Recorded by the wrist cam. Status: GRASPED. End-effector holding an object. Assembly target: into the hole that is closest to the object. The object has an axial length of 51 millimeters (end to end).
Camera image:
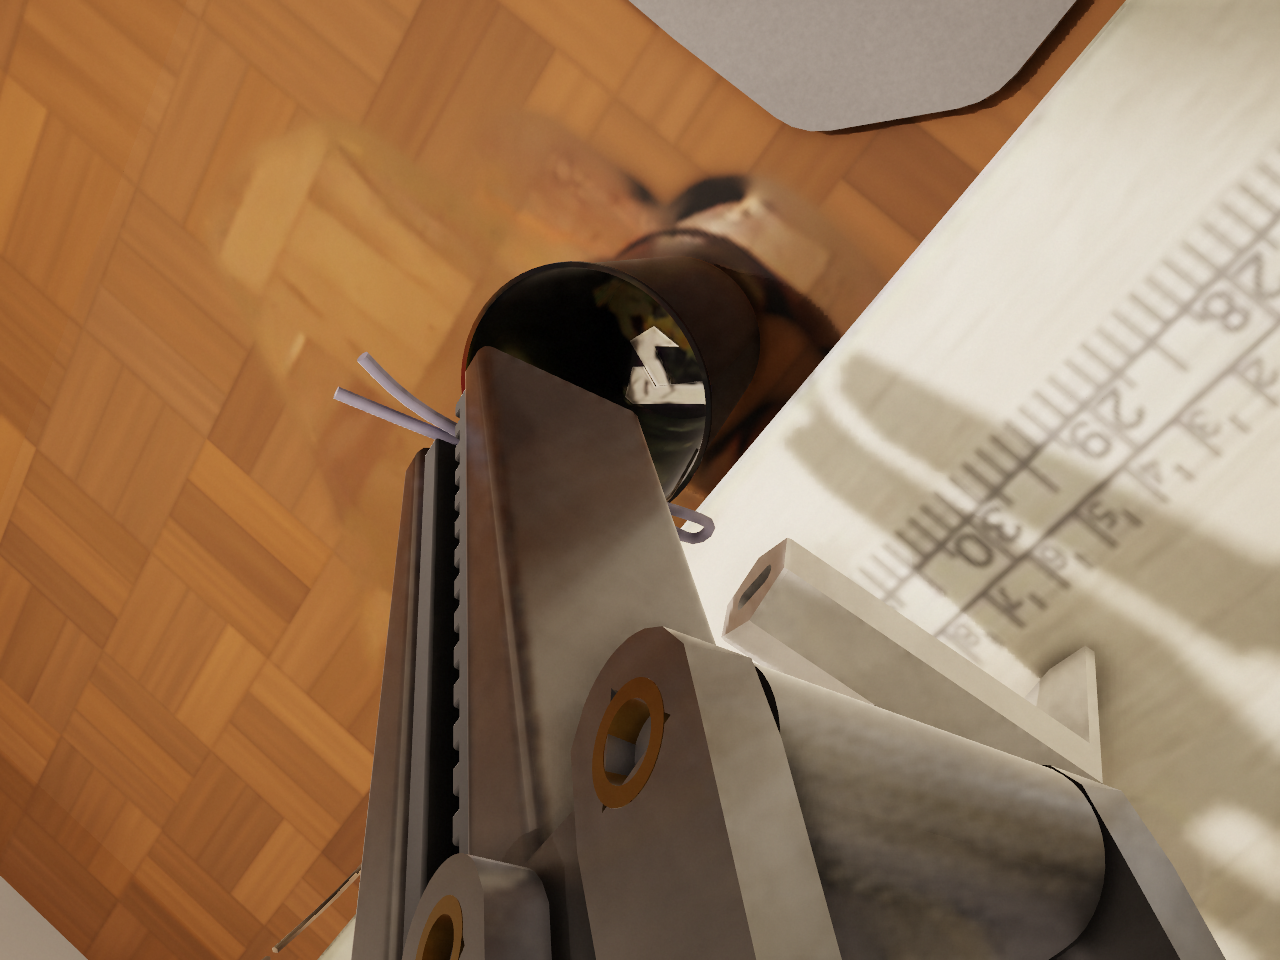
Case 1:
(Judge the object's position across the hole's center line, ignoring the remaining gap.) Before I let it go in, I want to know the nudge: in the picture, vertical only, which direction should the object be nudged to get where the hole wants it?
Down
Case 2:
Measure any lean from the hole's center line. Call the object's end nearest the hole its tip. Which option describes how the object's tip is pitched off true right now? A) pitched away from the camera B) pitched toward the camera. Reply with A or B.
A
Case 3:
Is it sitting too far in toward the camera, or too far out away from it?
Too far out away from it
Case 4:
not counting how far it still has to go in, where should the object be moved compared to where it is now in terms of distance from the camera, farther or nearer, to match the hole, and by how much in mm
nearer, 1 mm
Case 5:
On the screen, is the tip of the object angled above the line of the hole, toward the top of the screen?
Yes
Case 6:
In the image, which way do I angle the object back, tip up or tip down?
Tip down
